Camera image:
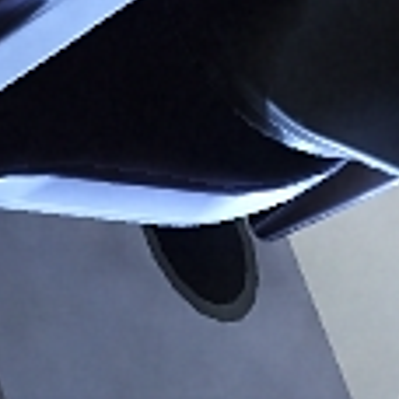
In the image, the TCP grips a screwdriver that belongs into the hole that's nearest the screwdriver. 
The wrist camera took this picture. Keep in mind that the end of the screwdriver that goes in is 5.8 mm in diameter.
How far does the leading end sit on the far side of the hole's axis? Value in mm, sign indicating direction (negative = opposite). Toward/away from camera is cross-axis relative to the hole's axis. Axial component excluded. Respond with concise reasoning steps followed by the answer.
Leading end at (261, 226), hole at (197, 232)
Gap along the axis ≈ 1.5 mm
Pushed straight in, it lands at (239, 238)
Its miss has a component of 33.9 px away from the camera
Scale that way ≈ 9.32 px/mm
Offset = 33.9 / 9.32 = 3.6 mm
So: 3.6
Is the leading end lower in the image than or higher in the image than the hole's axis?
Lower
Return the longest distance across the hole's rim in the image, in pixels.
158 px
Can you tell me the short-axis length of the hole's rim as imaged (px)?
79 px
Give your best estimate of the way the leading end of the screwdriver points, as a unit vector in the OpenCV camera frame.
[-0.76, 0.55, 0.35]
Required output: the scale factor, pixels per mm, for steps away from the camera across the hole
9.6
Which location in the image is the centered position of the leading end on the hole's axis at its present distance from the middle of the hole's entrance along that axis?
(221, 220)
